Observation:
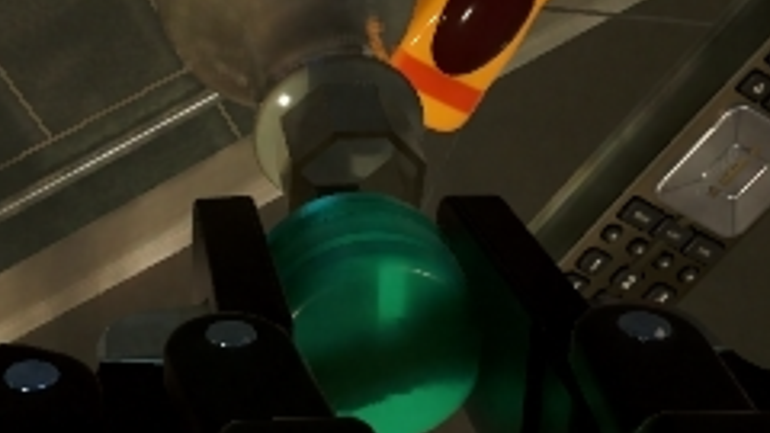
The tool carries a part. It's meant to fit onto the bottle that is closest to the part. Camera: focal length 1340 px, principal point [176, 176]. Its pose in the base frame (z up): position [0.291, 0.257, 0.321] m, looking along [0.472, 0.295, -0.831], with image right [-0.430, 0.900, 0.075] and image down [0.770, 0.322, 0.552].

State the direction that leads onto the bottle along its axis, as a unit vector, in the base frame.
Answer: [0.00, 0.00, -1.00]

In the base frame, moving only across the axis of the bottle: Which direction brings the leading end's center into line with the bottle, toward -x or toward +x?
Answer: +x

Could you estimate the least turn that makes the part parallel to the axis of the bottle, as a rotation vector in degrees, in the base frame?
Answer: [-4, 6, 0]

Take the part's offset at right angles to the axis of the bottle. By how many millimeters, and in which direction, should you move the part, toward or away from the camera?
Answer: 8 mm away from the camera

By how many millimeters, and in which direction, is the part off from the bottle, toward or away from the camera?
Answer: 8 mm toward the camera

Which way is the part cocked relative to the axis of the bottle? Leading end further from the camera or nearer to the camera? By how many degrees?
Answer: Further, 8°

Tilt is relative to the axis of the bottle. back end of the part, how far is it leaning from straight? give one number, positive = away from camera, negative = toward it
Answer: -8°

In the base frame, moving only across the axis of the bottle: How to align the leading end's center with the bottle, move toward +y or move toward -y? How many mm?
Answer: +y, 9 mm

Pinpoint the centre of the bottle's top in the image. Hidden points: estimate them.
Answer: [357, 188]

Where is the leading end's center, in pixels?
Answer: [349, 284]

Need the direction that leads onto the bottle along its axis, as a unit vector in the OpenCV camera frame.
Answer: [-0.08, -0.55, 0.83]

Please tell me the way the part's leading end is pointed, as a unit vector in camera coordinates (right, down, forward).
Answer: [-0.05, -0.44, 0.90]

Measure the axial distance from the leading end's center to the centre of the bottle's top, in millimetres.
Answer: 30 mm

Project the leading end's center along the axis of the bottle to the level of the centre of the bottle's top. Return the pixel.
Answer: [311, 154]

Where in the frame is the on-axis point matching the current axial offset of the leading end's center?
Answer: [401, 320]

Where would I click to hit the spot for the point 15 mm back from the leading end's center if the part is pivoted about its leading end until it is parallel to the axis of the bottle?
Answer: [373, 366]

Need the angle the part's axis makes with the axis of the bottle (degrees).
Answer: 8°
